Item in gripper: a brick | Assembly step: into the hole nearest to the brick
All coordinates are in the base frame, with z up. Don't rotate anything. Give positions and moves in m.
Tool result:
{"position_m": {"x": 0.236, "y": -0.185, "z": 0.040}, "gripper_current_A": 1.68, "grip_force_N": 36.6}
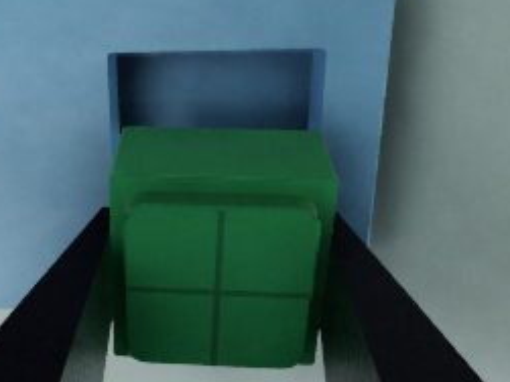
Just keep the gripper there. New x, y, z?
{"x": 0.236, "y": -0.185, "z": 0.040}
